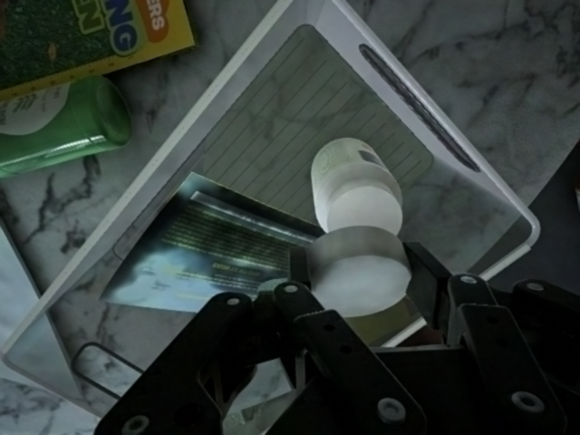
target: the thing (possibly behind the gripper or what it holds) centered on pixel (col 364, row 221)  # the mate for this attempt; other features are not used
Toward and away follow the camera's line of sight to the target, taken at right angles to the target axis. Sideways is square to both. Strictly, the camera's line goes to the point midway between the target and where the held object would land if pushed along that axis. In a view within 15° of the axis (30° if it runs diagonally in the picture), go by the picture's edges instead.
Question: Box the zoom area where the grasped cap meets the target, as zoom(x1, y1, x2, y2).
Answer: zoom(250, 140, 440, 330)
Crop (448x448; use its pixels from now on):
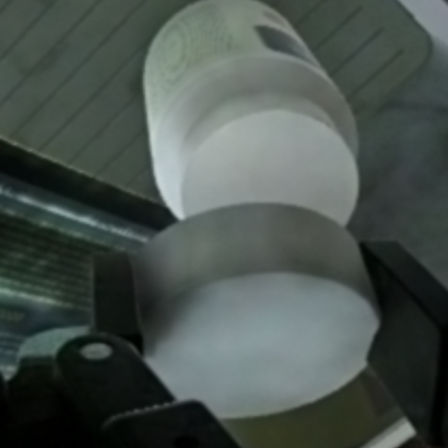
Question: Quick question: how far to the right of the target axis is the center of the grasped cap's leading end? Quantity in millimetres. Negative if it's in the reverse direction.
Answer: -11.9
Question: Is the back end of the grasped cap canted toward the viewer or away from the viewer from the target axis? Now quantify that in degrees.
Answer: 20 degrees away
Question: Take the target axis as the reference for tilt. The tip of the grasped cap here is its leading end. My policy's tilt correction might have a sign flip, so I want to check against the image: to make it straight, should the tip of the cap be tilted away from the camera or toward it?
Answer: The tip should be tilted away from the camera.
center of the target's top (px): (269,193)
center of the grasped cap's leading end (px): (239,285)
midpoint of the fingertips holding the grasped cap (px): (239,288)
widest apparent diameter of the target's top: 182 px
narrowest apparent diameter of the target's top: 158 px
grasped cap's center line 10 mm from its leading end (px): (248,327)
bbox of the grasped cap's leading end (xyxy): [119, 201, 361, 354]
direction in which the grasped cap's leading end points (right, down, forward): [-0.04, -0.70, 0.71]
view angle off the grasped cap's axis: 52 degrees
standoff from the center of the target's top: 36.0 mm
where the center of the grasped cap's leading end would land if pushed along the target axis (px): (218,204)
